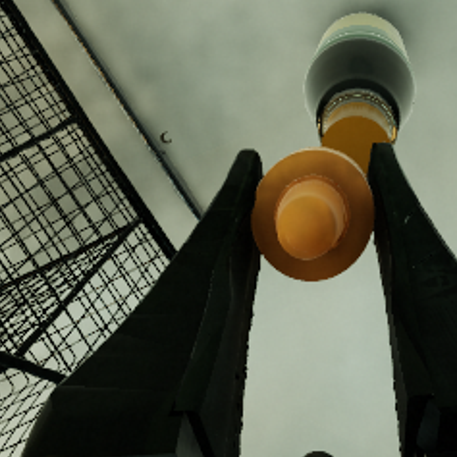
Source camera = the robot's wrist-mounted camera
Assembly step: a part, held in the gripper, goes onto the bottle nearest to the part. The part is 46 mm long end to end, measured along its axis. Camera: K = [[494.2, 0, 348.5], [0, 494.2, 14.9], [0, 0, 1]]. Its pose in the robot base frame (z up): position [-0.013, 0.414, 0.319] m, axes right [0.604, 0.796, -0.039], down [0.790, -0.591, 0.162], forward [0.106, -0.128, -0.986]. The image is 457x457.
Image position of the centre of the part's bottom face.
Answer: (316, 205)
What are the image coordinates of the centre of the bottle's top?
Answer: (355, 149)
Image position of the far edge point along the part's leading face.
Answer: (308, 268)
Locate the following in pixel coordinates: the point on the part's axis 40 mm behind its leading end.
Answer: (308, 227)
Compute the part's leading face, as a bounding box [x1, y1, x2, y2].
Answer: [258, 147, 372, 268]
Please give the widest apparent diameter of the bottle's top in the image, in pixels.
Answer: 71 px
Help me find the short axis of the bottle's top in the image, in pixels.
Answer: 66 px
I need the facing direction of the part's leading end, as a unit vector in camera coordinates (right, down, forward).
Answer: [-0.03, 0.27, 0.96]
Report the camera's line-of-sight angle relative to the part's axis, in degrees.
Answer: 6 degrees
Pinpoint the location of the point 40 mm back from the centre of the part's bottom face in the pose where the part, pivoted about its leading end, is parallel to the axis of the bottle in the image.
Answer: (295, 315)
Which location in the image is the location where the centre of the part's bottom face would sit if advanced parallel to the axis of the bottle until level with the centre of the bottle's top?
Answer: (328, 144)
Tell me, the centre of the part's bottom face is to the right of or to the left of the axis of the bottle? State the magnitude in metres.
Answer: Left, 0.0101 m
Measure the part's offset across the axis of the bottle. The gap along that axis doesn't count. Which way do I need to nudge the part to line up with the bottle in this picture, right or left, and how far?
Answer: Right, 10.1 mm
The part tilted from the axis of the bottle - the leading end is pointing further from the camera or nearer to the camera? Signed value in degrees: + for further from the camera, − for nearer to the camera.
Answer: 25
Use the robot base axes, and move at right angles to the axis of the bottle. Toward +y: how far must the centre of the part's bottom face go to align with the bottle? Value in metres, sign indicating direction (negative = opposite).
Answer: 0.0068
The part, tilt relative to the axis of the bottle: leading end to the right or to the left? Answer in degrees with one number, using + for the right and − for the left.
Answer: -1
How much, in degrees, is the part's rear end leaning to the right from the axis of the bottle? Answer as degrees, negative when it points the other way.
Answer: 1
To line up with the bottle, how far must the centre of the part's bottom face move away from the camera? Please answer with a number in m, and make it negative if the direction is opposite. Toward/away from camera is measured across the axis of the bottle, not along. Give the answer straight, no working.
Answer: 0.0007
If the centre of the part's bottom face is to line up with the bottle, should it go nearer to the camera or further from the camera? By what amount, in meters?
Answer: Further, 0.0007 m
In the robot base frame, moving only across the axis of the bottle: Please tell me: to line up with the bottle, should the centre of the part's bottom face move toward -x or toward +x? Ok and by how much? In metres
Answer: +x, 0.0075 m
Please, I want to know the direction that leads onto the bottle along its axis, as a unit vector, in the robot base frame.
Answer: [0.00, 0.00, -1.00]
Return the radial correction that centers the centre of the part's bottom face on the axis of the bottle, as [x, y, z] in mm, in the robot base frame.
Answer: [7.5, 6.8, 0.0]
